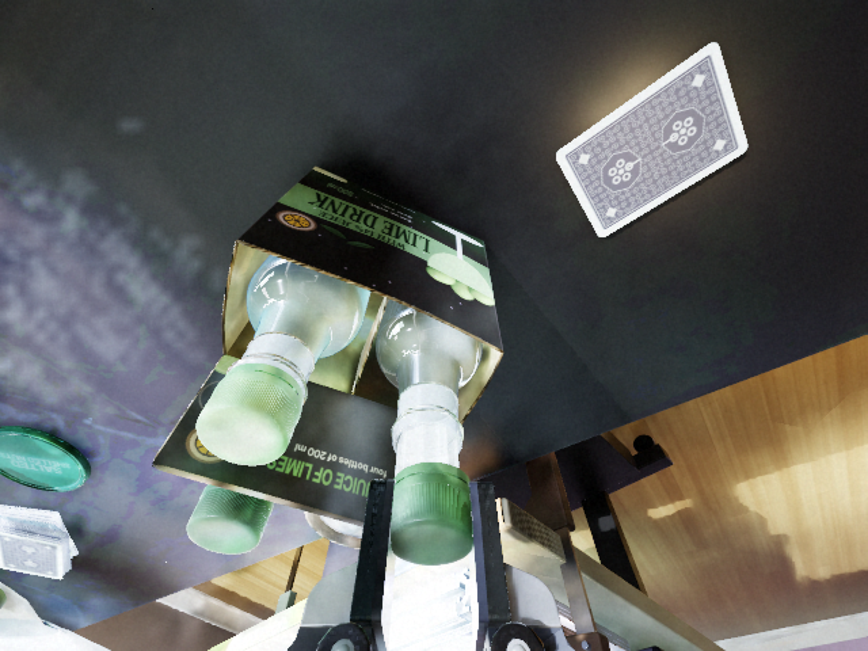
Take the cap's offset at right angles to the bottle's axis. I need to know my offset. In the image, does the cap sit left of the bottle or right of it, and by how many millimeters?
Right of it, 1.6 mm

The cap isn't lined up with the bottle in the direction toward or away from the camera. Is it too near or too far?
Too far
